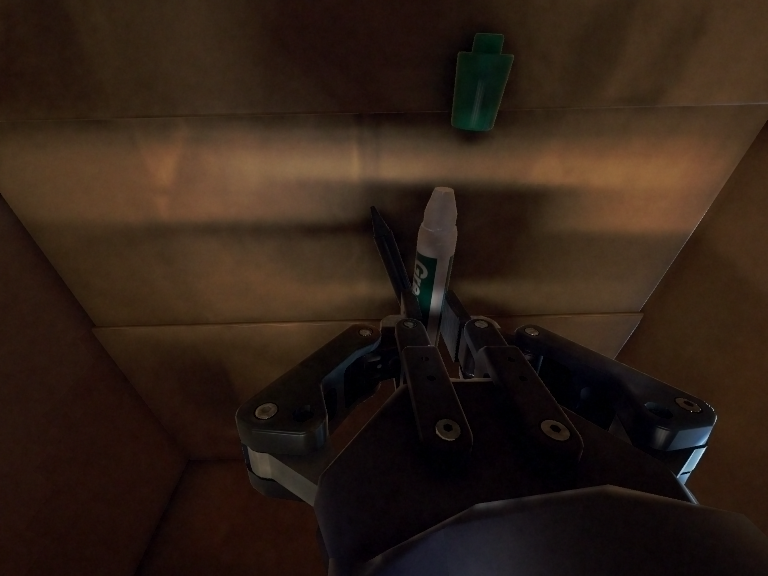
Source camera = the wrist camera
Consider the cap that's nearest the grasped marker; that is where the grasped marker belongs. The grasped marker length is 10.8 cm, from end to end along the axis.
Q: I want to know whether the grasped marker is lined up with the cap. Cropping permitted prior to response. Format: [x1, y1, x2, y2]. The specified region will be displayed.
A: [360, 90, 570, 300]
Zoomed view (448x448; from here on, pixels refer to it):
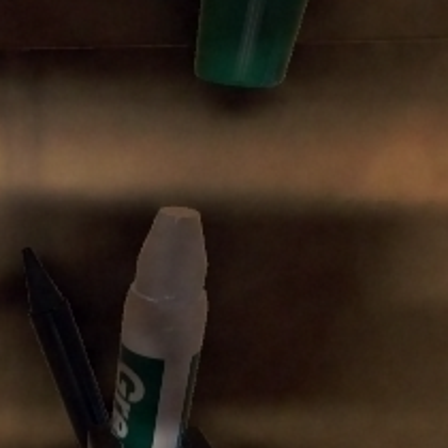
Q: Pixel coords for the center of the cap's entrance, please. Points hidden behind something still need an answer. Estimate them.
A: (238, 77)
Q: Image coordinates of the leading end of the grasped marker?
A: (179, 211)
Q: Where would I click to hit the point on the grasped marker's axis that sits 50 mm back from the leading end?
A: (149, 421)
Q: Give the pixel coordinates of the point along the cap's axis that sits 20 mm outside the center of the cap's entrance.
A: (216, 185)
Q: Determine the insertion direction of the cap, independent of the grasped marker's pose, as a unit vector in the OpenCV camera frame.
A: [0.05, -0.78, -0.62]
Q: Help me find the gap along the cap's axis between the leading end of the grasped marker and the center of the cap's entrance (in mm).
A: 24 mm
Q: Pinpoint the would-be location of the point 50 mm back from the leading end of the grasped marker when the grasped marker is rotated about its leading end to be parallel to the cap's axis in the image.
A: (146, 409)
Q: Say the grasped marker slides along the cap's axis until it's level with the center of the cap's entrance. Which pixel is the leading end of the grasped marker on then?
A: (201, 81)
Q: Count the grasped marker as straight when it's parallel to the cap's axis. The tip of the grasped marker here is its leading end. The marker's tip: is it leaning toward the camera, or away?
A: away
